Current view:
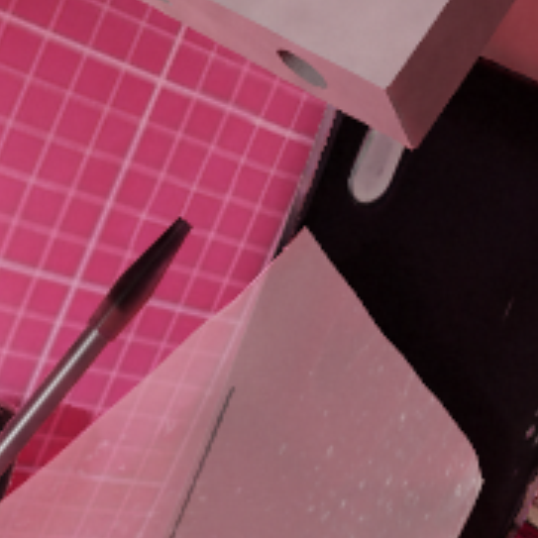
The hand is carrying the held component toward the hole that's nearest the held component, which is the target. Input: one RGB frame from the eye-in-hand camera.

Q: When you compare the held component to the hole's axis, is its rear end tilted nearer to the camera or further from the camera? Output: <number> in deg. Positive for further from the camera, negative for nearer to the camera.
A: 1

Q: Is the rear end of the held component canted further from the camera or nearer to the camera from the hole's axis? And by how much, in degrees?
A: 1° further

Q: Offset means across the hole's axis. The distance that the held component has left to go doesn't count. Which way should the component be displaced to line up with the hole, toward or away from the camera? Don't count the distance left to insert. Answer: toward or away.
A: toward

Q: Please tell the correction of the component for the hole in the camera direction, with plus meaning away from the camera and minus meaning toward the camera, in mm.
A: -3 mm
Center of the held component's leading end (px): (186, 221)
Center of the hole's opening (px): (302, 69)
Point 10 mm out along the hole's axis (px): (252, 134)
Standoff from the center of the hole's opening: 23 mm
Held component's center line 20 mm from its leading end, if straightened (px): (81, 352)
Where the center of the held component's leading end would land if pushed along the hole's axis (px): (299, 74)
